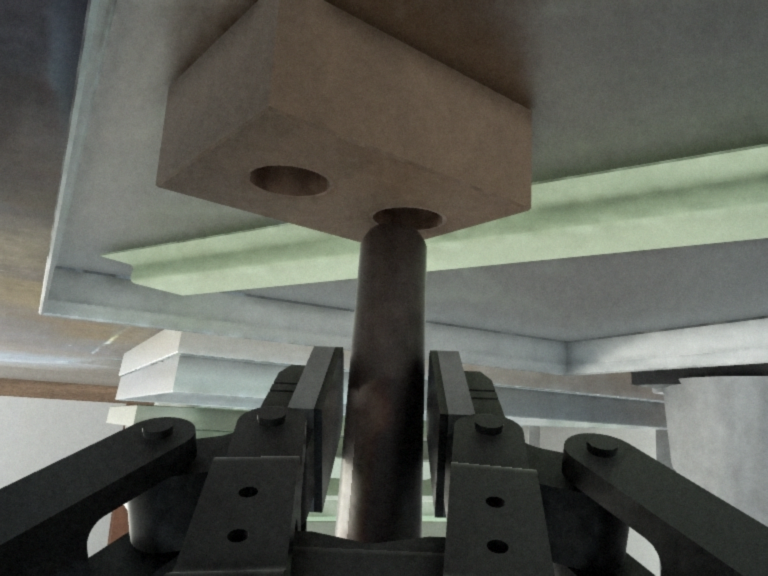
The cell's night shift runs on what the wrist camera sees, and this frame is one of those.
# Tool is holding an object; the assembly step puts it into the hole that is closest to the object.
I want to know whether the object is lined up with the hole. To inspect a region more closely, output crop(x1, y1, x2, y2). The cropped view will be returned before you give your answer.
crop(210, 120, 590, 500)
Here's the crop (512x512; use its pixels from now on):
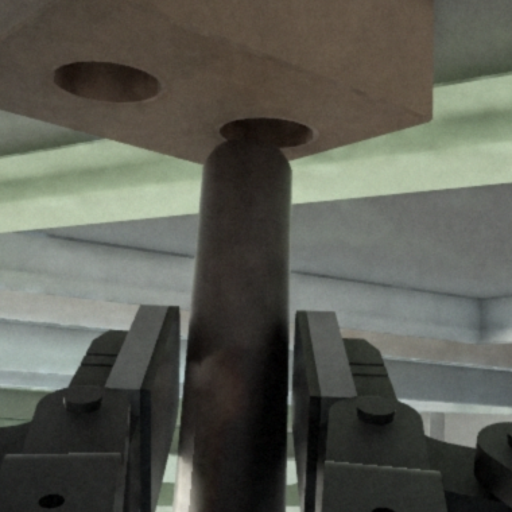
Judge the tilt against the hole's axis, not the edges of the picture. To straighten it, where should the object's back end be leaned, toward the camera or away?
It should be leaned away from the camera.
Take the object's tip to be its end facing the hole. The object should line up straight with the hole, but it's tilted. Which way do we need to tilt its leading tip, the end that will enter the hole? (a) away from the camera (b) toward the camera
b
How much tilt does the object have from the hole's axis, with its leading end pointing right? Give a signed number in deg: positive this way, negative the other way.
0
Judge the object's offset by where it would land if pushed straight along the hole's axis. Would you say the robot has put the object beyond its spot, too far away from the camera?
Yes
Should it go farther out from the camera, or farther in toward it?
Farther in toward the camera, 2 mm.
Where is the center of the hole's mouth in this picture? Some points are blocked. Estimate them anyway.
x=266, y=133
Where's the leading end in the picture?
x=247, y=158
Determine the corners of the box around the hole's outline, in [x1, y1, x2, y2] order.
[219, 117, 314, 148]
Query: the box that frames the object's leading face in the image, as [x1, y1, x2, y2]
[207, 135, 288, 178]
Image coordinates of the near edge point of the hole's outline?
x=268, y=117
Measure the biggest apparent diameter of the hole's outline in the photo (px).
94 px
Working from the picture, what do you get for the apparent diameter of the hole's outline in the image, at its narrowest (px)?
30 px
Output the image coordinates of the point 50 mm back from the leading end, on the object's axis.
x=234, y=401
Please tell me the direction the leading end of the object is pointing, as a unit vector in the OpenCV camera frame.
[0.05, -0.89, 0.46]
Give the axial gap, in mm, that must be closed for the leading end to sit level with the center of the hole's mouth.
5 mm
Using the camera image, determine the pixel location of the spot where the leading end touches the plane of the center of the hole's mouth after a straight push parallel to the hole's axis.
x=249, y=136
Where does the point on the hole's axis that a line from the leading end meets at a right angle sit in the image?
x=265, y=155
